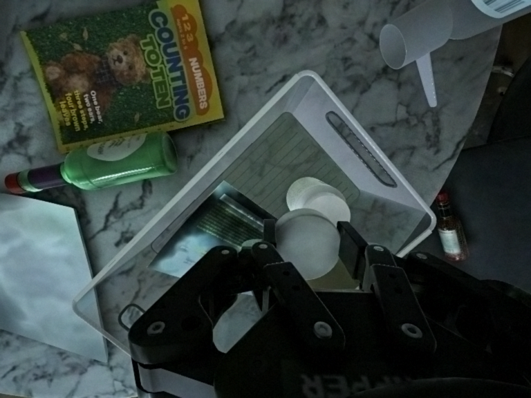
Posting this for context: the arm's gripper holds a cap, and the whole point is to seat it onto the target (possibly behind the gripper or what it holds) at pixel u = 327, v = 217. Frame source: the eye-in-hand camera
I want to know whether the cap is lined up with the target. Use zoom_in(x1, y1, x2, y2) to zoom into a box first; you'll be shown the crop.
zoom_in(220, 150, 400, 330)
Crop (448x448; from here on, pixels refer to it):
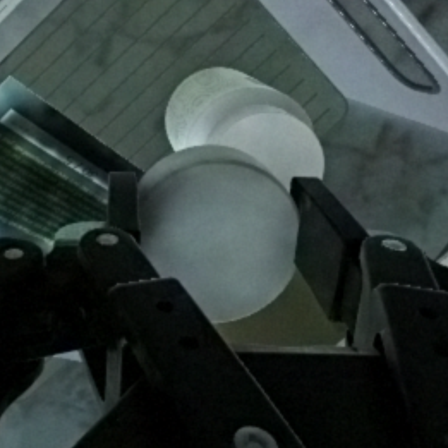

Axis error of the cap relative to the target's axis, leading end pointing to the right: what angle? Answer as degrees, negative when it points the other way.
1

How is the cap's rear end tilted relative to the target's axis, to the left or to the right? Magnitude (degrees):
Left, 1°

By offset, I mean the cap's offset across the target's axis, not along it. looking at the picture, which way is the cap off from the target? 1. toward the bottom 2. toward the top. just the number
1
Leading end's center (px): (206, 222)
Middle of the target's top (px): (266, 168)
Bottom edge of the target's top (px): (263, 224)
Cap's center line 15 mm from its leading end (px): (215, 244)
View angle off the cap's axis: 24°
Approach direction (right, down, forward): [-0.03, -0.20, 0.98]
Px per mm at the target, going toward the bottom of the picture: 2.7
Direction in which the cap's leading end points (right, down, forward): [-0.01, -0.22, 0.98]
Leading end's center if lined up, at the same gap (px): (303, 204)
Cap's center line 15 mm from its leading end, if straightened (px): (216, 243)
